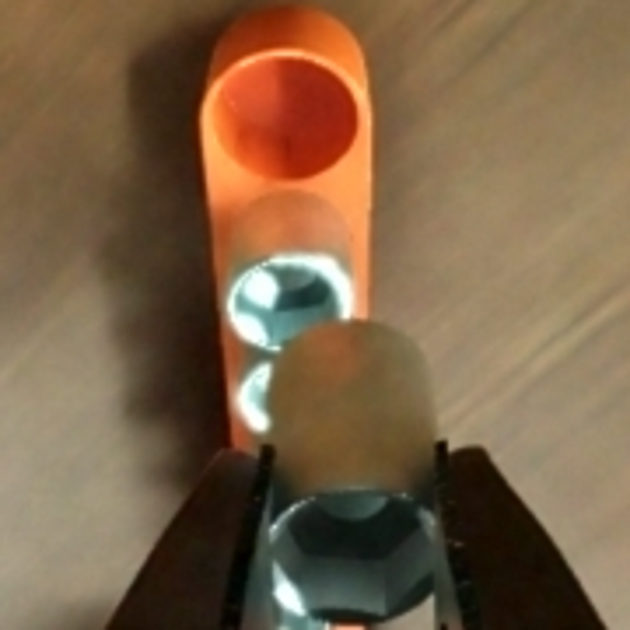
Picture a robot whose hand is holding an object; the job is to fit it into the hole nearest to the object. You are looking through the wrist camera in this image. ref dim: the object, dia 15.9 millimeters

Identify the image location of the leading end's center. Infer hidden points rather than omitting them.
[349, 383]
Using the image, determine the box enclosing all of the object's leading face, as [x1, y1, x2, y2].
[267, 314, 432, 447]
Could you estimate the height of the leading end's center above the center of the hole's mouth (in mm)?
25 mm
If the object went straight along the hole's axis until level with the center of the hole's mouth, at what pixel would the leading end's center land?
[344, 223]
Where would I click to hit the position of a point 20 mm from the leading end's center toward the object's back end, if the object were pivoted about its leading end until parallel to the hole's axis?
[355, 568]
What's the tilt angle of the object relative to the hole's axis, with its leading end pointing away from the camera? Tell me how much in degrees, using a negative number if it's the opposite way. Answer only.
5
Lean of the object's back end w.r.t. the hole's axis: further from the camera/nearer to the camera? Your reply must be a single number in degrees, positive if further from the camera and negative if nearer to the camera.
-5
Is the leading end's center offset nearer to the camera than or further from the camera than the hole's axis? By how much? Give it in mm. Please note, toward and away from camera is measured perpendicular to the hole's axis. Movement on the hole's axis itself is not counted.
Further, 14 mm
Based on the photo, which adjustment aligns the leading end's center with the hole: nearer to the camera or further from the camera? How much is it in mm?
Nearer, 14 mm
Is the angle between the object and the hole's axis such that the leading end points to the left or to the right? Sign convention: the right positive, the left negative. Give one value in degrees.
0
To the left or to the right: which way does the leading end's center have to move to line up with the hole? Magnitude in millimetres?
Left, 7 mm
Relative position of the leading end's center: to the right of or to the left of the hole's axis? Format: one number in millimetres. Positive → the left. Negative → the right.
-7
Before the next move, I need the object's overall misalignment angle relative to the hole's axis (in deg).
5°
